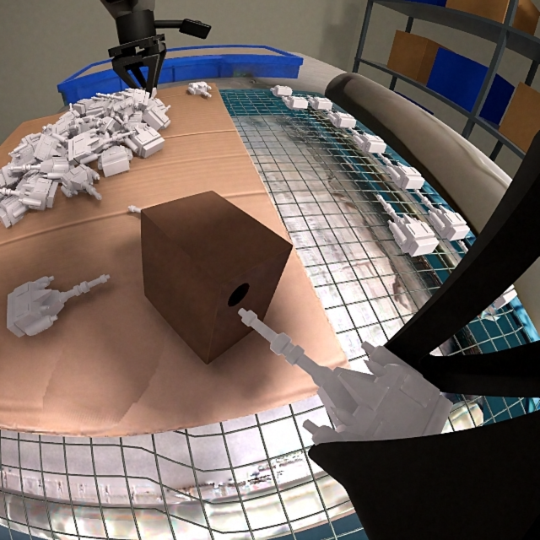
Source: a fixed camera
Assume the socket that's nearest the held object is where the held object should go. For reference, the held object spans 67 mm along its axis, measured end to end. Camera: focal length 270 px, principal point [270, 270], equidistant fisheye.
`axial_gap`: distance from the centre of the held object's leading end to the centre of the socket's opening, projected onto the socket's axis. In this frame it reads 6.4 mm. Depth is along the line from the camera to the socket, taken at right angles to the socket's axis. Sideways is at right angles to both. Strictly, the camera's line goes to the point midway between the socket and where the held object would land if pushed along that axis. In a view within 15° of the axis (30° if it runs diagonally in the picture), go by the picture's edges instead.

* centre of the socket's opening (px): [238, 295]
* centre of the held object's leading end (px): [240, 310]
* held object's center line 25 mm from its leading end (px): [305, 363]
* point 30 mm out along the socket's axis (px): [308, 353]
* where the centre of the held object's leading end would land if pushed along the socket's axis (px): [226, 297]
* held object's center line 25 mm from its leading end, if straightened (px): [303, 365]
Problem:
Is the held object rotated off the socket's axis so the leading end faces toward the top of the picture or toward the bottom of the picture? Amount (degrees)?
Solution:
2° down
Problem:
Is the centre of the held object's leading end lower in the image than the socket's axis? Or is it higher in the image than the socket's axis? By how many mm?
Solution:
3.4 mm lower
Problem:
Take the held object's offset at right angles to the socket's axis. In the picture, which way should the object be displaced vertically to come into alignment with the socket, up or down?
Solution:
Up
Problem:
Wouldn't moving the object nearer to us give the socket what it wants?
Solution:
No
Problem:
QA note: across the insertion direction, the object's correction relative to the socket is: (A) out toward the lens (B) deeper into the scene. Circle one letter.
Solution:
B
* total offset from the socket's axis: 7.0 mm
